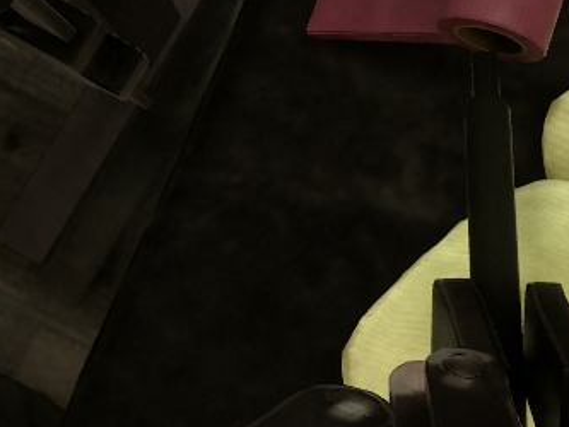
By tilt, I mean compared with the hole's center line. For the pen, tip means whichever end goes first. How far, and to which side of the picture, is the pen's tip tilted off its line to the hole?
19° to the left

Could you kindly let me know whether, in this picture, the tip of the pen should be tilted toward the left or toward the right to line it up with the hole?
The tip should be tilted toward the right.

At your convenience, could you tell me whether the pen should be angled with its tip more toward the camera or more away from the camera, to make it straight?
Toward

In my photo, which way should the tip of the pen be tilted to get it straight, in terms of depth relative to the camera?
Toward the camera

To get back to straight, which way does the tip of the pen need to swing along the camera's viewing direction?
Toward the camera

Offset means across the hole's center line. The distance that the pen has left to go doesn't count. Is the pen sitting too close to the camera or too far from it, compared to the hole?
Too far

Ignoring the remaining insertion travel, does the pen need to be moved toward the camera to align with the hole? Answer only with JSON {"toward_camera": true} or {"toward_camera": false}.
{"toward_camera": true}
